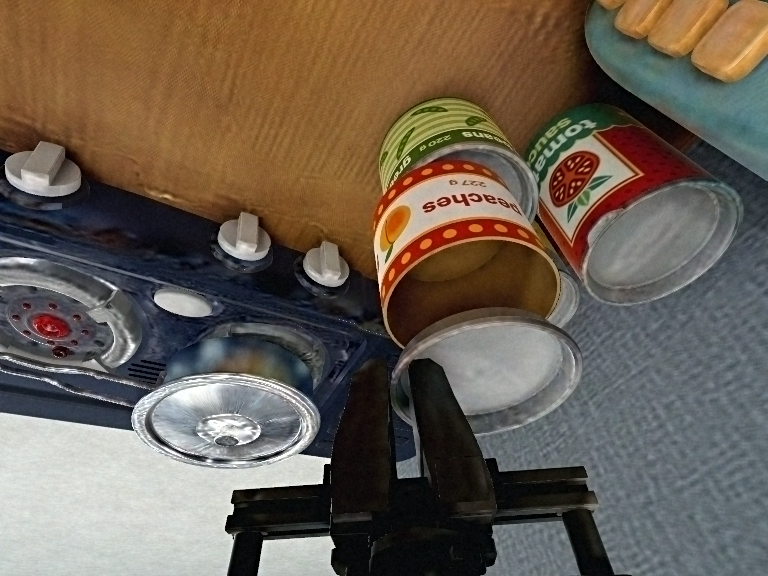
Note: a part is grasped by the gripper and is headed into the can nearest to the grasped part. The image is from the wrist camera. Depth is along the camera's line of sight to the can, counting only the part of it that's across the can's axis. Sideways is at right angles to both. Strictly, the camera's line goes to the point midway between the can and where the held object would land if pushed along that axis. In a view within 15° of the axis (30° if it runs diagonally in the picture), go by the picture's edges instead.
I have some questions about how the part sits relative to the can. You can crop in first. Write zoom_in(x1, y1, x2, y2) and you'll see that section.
zoom_in(300, 210, 580, 490)
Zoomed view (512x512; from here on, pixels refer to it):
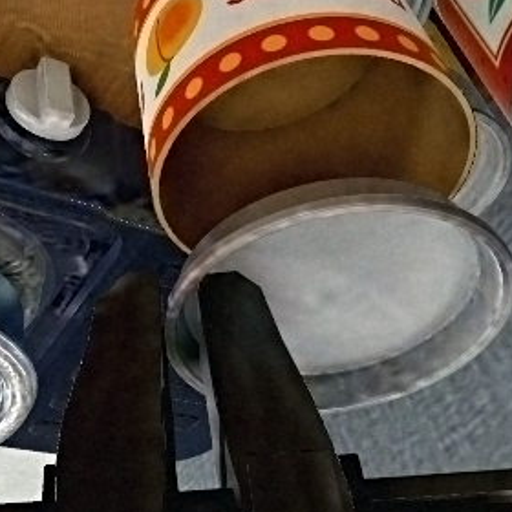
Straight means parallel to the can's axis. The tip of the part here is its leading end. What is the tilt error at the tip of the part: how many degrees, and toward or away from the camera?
2° away from the camera
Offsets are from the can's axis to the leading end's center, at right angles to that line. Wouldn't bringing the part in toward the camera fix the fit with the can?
Yes
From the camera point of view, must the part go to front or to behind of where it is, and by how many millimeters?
To front, 12 mm
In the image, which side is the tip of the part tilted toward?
Right
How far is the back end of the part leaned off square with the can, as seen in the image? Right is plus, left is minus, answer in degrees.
-2°
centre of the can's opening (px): (313, 178)
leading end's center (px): (327, 285)
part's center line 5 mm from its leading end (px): (333, 306)
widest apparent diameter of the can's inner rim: 318 px
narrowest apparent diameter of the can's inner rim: 211 px
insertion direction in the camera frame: [-0.10, -0.68, 0.73]
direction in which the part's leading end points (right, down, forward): [-0.06, -0.67, 0.74]
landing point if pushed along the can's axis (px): (306, 221)
